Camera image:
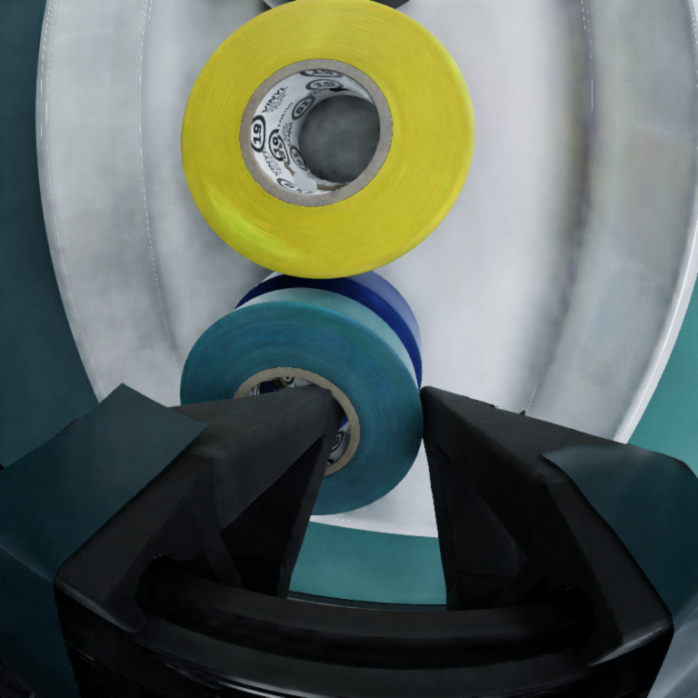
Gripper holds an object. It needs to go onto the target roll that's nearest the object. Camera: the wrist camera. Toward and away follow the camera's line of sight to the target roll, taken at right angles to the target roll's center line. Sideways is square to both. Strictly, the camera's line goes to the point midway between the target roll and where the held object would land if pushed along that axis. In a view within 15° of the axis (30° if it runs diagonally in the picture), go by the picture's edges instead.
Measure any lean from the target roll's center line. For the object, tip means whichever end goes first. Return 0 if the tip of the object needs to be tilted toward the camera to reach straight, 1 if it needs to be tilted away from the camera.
0
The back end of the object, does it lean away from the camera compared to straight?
No
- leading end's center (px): [306, 397]
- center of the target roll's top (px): [316, 372]
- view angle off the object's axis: 31 degrees
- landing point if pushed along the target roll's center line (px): [317, 373]
